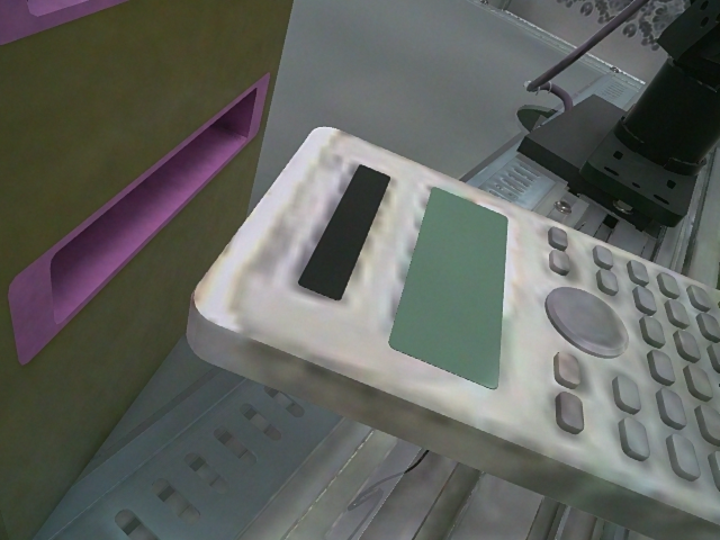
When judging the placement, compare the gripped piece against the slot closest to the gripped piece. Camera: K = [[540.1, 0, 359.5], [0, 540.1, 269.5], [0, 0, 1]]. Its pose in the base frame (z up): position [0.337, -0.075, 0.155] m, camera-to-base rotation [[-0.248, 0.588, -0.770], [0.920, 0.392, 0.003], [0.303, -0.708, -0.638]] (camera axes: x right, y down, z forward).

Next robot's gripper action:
It's lined up and straight, so slide it straight in.
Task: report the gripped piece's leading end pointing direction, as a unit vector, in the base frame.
[0.02, -1.00, 0.00]
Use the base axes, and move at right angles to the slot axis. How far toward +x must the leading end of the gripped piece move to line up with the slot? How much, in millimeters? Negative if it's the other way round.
-0.3
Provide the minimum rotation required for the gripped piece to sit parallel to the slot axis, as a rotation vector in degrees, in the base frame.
[0, 0, -1]
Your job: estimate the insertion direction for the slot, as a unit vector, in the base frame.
[0.00, -1.00, 0.00]
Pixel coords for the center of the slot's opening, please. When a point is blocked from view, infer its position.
[178, 180]
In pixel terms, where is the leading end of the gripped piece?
[260, 210]
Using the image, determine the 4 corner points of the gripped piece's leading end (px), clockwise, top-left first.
[315, 122], [305, 158], [178, 340], [184, 297]
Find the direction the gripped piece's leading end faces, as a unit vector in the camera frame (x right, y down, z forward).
[-0.92, -0.38, -0.01]
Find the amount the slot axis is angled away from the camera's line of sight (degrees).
69.7
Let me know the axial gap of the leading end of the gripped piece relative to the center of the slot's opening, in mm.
20.5
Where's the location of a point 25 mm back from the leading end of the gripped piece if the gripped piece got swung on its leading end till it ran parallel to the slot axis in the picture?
[360, 252]
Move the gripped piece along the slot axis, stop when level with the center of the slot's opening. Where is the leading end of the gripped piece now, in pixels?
[178, 175]
